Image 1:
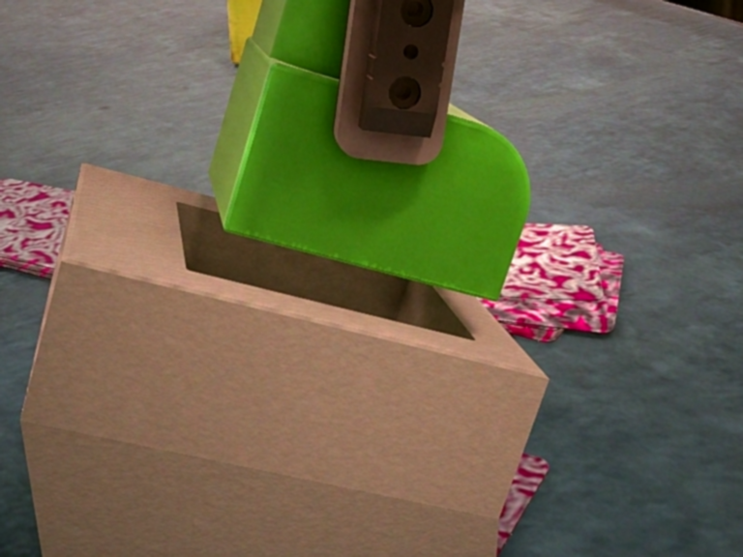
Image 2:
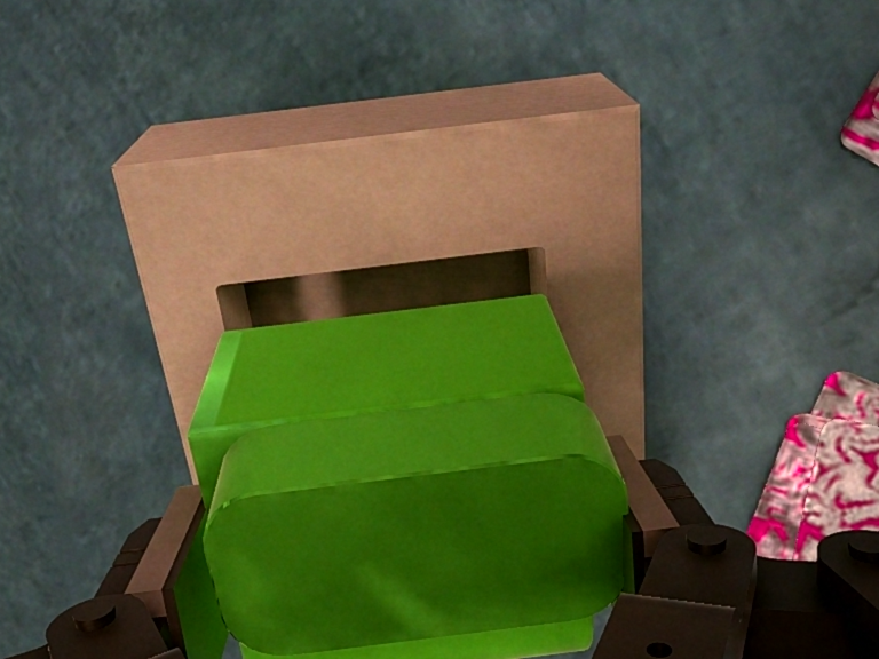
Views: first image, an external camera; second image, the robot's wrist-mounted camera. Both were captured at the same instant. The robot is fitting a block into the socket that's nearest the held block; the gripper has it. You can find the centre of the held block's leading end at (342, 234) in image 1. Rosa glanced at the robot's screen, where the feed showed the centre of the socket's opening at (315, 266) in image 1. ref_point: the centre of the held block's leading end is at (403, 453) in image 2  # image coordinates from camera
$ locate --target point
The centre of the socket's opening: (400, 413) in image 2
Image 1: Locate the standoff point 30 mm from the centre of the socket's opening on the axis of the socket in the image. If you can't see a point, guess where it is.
(352, 146)
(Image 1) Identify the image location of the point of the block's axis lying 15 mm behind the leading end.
(361, 174)
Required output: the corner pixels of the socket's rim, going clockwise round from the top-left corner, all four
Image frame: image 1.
(176, 201), (414, 263), (477, 341), (186, 269)
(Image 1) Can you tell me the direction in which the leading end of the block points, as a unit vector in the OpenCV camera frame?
[-0.30, 0.93, 0.22]
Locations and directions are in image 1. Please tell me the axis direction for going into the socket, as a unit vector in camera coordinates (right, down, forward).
[-0.30, 0.93, 0.22]
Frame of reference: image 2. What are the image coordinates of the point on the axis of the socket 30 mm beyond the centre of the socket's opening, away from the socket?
(404, 497)
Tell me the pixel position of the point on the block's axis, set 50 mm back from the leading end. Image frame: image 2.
(412, 631)
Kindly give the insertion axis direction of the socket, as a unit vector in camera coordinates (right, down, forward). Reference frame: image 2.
[-0.06, -0.42, 0.91]
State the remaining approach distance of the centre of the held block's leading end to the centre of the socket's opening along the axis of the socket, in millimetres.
9.3 mm
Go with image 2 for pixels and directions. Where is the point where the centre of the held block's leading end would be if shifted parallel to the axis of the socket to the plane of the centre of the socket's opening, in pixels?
(401, 429)
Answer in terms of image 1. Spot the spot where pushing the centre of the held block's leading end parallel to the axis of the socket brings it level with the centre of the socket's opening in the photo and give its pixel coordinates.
(331, 270)
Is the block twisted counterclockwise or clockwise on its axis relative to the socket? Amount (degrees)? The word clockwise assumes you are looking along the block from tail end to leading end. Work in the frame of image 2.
0°
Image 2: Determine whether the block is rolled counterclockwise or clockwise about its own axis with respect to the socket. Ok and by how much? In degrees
0°
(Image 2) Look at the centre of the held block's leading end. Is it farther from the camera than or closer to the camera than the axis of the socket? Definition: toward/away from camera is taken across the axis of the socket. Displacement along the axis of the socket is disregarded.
farther
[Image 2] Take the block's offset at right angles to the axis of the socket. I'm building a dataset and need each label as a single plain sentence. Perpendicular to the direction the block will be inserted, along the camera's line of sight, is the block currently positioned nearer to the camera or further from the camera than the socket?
It is positioned further from the camera.
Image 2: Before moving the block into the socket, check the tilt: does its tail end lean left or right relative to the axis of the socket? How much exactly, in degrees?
0°
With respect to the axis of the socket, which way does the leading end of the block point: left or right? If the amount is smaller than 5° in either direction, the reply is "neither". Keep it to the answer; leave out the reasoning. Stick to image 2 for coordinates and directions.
neither
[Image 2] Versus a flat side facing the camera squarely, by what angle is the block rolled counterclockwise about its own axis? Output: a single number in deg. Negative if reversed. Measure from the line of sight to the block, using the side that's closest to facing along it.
4
